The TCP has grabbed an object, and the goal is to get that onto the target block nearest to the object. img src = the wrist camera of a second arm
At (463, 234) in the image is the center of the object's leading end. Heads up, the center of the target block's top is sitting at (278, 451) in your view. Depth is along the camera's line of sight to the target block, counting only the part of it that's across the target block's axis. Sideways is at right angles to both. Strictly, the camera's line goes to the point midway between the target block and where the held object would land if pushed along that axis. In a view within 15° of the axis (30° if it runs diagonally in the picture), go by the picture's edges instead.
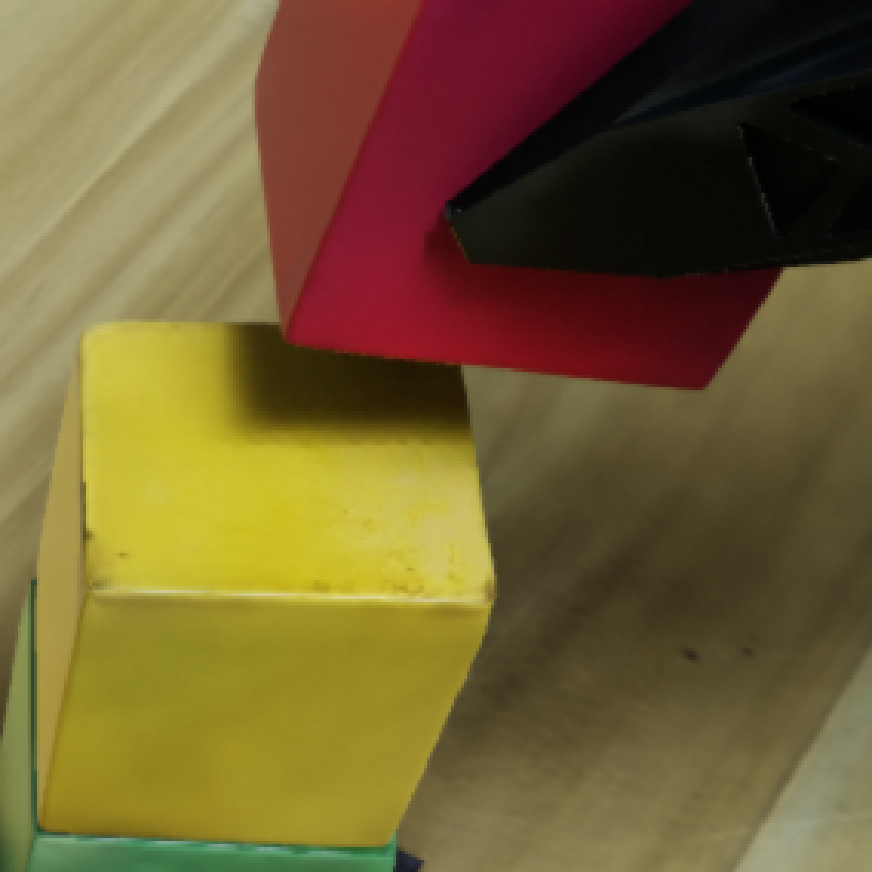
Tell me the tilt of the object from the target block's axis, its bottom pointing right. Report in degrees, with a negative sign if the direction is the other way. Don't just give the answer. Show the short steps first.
Bottom at (463, 234)
20 mm back along its center line: (551, 53)
If it were straight, that would be at (527, 52)
The difference has a component of 23.5 px right
At about 11.77 px/mm, that's 23.5 / 11.77 = 2.0 mm
Its upper end leans asin(2.0 / 20) = 6° that way, so its bottom points left
Answer: -6

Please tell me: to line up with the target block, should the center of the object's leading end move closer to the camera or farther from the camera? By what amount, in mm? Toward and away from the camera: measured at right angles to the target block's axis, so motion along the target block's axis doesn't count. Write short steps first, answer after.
Bottom at (463, 234), target block at (278, 451)
Gap along the axis ≈ 12.9 mm
Pushed straight on, it lands at (427, 337)
Its miss has a component of 144.3 px farther from the camera
Scale that way ≈ 6.82 px/mm
Offset = 144.3 / 6.82 = 21.2 mm
Answer: 21.2 mm closer

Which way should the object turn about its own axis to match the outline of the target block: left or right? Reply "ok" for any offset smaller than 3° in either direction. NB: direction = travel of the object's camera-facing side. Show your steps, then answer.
Across its bottom, its midline runs from (262, 212) to (666, 256)
Matched to the target block, that would run from (262, 213) to (666, 256)
So it's rolled about 0°
Answer: ok

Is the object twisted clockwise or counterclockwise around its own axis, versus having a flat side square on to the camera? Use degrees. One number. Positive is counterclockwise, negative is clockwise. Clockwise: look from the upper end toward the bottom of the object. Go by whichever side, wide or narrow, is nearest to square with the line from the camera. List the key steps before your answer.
Across its bottom, its midline runs from (262, 212) to (666, 256)
Square to the camera, that would run from (271, 165) to (664, 307)
So it's rolled about 23° counterclockwise
Answer: 23
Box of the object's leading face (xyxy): [247, 89, 706, 396]
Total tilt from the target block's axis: 6°
